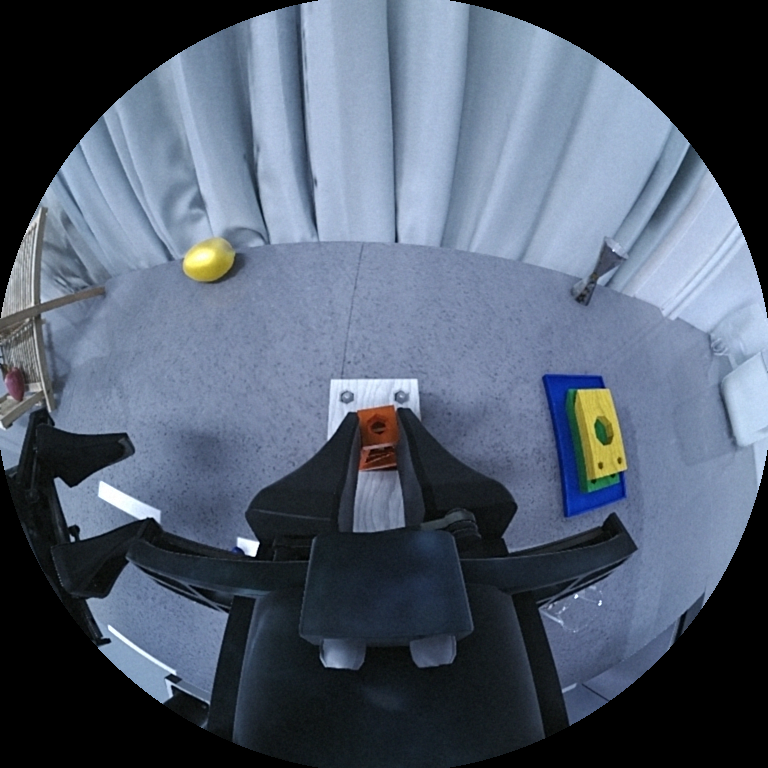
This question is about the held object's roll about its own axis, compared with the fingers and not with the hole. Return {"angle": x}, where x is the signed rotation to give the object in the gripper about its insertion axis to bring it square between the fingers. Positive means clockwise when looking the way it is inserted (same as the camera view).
{"angle": 9}
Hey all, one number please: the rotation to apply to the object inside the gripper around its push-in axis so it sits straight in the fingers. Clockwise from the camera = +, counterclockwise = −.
9°
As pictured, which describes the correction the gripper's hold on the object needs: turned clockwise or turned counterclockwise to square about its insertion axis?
It needs to be turned clockwise.
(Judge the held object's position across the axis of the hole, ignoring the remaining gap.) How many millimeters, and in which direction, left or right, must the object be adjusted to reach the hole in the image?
2.0 mm, left
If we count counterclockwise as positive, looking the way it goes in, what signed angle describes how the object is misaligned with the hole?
9°
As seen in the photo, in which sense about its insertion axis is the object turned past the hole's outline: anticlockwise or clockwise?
anticlockwise
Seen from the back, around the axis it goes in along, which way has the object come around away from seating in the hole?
Counterclockwise
